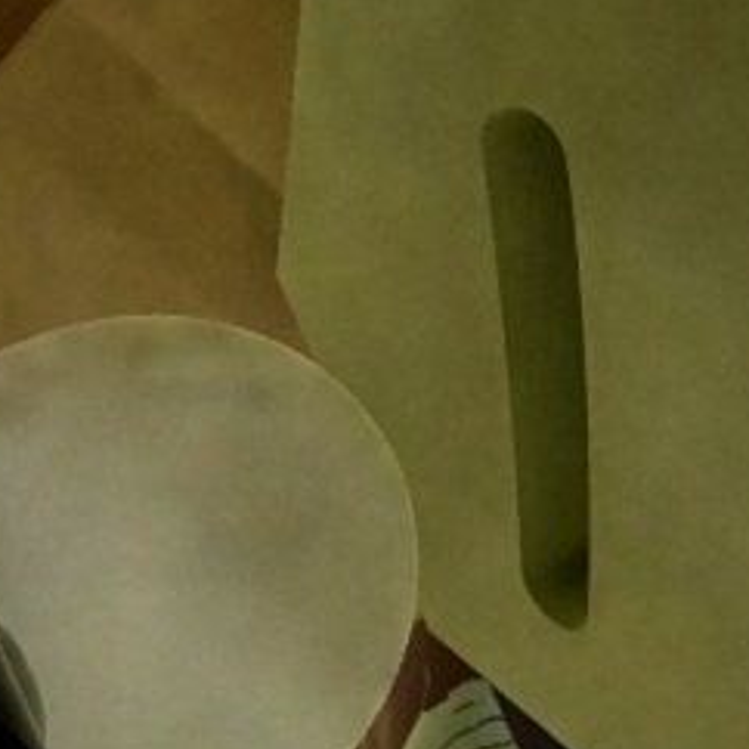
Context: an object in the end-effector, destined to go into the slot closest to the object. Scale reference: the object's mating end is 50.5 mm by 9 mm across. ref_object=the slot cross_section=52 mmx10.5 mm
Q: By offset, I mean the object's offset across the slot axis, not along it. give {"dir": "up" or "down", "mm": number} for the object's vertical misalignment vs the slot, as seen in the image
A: {"dir": "down", "mm": 2.5}
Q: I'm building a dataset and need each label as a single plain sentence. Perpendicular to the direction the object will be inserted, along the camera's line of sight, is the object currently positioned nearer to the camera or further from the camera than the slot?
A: It is positioned further from the camera.
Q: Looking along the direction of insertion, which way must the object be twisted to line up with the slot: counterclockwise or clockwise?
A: clockwise
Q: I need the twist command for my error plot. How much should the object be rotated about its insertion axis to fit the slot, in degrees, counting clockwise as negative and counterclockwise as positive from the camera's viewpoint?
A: -4°
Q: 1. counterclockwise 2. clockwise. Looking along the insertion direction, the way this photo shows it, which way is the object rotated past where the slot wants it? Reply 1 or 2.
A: 1
